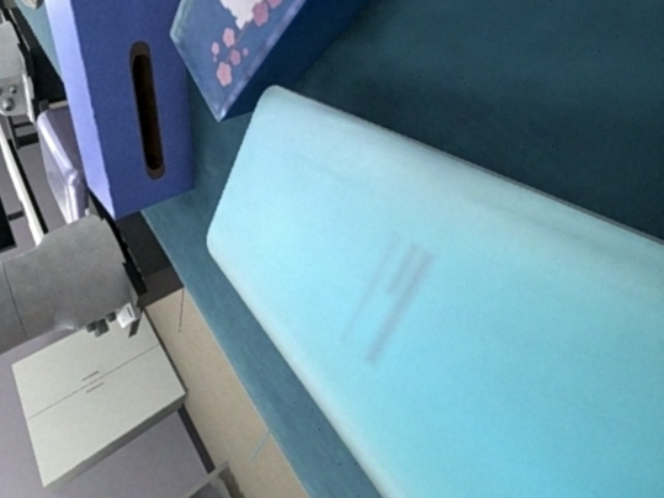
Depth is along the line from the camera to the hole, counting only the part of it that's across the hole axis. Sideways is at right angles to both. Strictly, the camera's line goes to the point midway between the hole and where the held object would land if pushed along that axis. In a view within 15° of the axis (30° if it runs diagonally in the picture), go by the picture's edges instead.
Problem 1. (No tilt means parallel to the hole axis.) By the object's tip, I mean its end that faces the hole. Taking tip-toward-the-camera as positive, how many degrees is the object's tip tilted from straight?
-7 degrees
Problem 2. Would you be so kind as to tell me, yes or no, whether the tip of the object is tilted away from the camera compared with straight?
Yes
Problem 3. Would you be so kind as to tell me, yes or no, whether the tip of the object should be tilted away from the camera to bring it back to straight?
No
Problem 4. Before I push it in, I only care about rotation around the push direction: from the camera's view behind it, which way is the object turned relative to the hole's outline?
Clockwise
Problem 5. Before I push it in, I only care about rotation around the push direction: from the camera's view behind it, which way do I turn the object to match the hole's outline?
Counterclockwise
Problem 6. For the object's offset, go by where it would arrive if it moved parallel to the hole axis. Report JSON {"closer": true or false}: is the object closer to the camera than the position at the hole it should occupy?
{"closer": true}
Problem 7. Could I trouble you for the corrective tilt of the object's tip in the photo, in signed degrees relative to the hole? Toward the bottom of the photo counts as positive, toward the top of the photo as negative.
+6°
